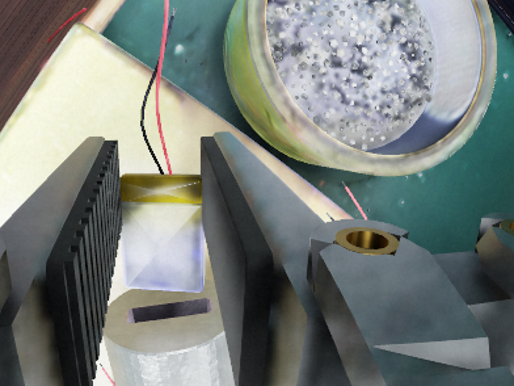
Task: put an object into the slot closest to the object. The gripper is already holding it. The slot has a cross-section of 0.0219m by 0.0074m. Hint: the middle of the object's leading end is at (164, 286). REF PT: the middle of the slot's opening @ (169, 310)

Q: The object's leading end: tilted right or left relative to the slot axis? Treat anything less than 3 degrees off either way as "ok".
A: left

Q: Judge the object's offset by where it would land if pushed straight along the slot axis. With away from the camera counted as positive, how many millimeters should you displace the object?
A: 2 mm

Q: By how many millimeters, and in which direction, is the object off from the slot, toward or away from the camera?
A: 2 mm toward the camera

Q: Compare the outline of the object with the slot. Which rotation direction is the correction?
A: Counterclockwise

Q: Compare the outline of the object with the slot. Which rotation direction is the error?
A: Clockwise

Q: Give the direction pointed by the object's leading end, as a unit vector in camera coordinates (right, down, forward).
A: [0.04, 0.94, 0.34]

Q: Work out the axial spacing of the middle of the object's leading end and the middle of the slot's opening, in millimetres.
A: 8

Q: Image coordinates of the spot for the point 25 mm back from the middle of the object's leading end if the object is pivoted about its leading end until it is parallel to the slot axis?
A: (148, 192)

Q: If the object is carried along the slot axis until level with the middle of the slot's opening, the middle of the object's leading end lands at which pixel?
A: (168, 313)
